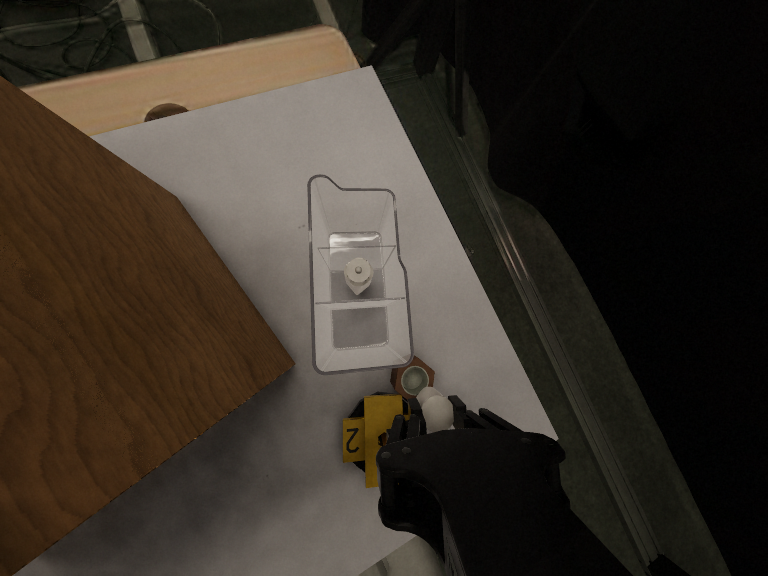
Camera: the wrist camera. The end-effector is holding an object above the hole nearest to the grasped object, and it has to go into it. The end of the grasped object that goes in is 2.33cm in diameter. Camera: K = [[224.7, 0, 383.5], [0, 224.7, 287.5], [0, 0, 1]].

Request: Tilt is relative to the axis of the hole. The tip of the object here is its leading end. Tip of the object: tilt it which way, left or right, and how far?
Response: 5° to the left
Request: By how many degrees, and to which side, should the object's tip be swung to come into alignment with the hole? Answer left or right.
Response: 5 degrees, left
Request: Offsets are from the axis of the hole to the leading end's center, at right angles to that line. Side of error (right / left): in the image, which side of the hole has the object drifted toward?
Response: Right
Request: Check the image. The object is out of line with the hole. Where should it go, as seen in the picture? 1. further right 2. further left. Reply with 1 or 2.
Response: 2
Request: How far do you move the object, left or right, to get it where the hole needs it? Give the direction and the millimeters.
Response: 7 mm left
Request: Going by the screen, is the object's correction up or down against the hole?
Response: The correction is up on the screen.
